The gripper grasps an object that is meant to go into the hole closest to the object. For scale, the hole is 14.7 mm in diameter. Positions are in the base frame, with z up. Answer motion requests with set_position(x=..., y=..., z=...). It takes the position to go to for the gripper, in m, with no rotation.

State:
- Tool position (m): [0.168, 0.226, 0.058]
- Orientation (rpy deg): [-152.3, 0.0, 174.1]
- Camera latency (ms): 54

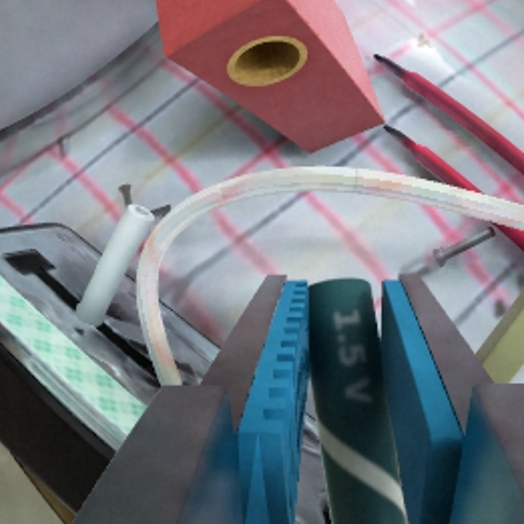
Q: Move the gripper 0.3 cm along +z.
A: set_position(x=0.168, y=0.226, z=0.061)
